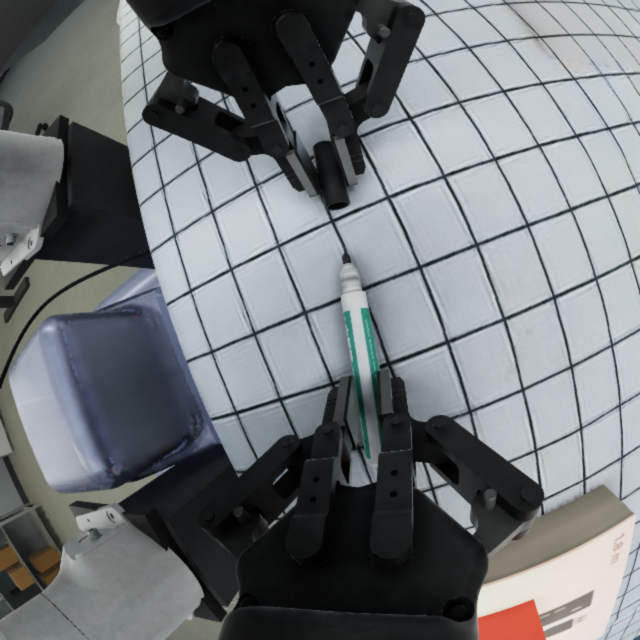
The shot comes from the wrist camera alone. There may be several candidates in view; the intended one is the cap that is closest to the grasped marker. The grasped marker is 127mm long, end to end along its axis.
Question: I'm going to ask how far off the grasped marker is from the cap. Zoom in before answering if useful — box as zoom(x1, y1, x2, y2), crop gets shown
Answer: zoom(280, 160, 410, 290)
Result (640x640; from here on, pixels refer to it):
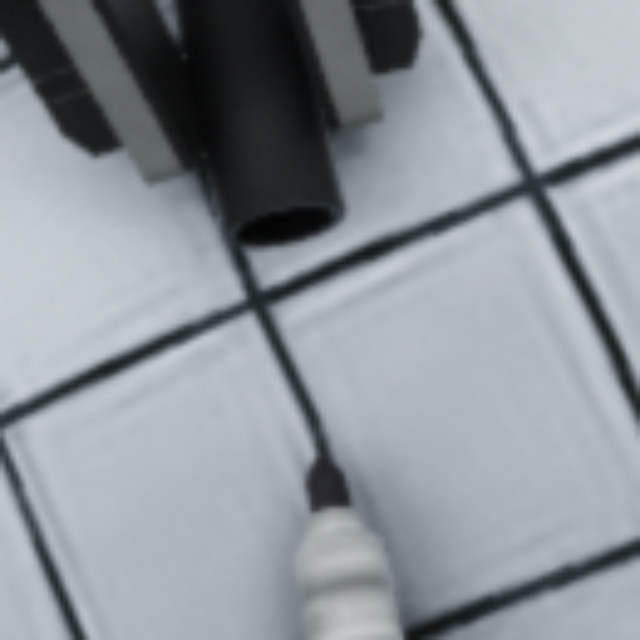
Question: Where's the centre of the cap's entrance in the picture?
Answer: [285, 226]
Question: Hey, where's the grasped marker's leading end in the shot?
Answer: [320, 454]
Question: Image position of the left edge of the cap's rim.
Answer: [236, 237]
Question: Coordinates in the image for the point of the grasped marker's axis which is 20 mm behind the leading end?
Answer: [350, 611]
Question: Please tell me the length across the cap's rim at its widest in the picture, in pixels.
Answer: 100 px
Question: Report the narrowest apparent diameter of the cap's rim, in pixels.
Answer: 32 px
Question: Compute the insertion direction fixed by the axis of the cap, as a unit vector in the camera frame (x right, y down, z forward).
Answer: [-0.20, -0.98, -0.01]
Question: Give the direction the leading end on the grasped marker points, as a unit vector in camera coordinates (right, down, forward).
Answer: [-0.16, -0.98, 0.13]
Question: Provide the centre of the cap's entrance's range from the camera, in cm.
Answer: 19.2 cm
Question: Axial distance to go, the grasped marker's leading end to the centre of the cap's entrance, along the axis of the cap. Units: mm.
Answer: 28.0 mm
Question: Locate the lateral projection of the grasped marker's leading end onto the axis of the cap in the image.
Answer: [335, 443]
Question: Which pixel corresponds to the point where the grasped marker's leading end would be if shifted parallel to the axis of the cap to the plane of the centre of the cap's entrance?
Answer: [271, 242]
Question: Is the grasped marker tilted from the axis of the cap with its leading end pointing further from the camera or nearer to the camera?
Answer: further
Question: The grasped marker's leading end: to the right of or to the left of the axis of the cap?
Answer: left
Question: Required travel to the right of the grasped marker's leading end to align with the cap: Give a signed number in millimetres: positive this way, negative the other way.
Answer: +2.0
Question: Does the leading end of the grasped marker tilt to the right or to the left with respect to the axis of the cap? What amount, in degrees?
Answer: right, 1°
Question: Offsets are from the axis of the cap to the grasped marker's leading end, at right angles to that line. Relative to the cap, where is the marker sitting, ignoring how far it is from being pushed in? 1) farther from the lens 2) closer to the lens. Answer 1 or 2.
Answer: 1
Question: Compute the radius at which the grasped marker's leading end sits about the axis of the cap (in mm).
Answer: 5.3 mm
